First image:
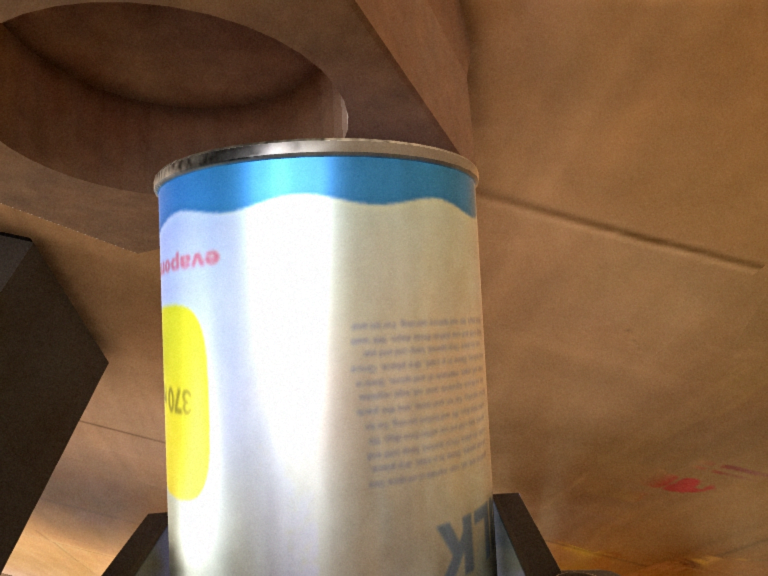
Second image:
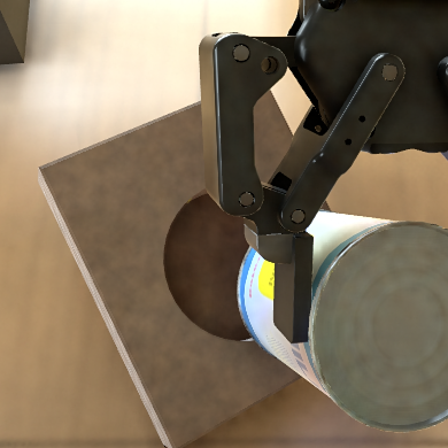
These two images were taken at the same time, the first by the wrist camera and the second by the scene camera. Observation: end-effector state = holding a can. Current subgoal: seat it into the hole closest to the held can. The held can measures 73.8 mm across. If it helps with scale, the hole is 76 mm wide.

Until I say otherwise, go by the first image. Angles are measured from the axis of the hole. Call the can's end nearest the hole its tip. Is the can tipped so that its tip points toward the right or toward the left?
Its tip points toward the left.
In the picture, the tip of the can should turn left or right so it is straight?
right
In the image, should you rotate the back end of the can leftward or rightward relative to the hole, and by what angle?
Leftward, 2°
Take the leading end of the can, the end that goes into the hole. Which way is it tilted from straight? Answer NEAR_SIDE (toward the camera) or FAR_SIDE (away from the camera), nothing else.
NEAR_SIDE
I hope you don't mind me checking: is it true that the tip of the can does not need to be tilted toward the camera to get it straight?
Yes
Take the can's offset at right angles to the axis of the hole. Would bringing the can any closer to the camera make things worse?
No
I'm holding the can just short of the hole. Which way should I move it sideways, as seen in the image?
Left.
